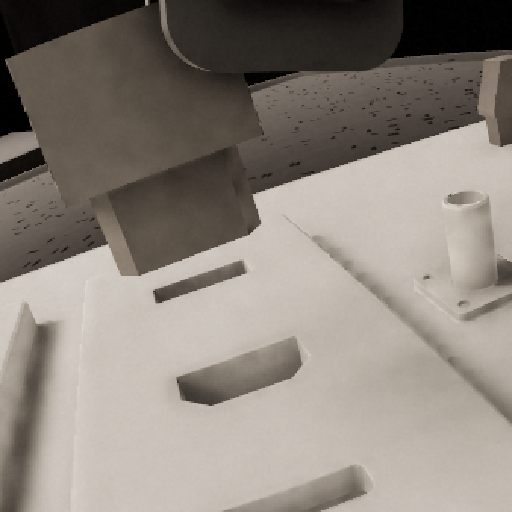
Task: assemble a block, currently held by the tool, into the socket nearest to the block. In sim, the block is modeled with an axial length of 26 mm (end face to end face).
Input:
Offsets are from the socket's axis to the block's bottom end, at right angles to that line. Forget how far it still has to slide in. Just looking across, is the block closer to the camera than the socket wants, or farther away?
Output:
closer
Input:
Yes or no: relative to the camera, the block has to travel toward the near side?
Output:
No
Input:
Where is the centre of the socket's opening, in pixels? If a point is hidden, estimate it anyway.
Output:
[243, 372]
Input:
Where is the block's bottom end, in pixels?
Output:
[188, 244]
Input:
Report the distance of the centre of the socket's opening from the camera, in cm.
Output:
8.3 cm
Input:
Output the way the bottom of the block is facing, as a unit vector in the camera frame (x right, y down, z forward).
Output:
[0.34, 0.87, 0.36]
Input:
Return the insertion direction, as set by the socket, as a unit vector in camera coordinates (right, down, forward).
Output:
[0.31, 0.88, 0.36]
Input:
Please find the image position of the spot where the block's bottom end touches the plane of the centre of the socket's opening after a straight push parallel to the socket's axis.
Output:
[240, 403]
